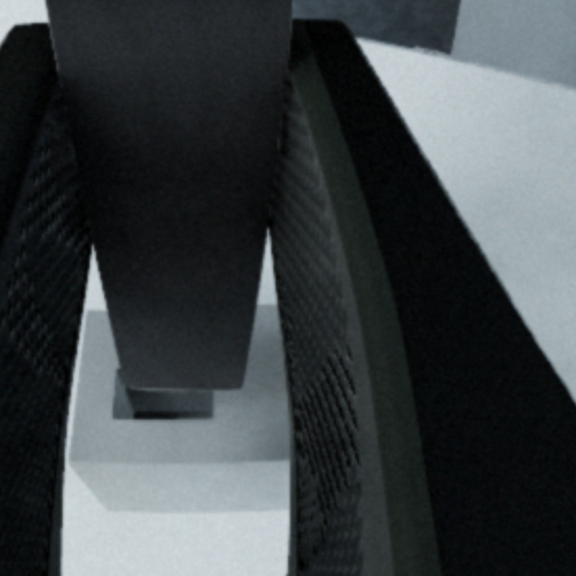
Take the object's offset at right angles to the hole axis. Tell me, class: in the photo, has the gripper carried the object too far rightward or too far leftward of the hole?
It has carried it too far rightward.

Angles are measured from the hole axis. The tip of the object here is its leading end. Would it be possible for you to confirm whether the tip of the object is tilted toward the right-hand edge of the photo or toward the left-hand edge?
It is tilted toward the left-hand edge.

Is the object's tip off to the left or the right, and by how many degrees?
The left, 4°

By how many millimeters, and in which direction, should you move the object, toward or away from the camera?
6.5 mm away from the camera

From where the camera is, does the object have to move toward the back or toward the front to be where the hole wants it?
back

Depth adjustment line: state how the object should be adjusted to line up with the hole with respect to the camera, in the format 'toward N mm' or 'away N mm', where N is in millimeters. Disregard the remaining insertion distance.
away 6.5 mm
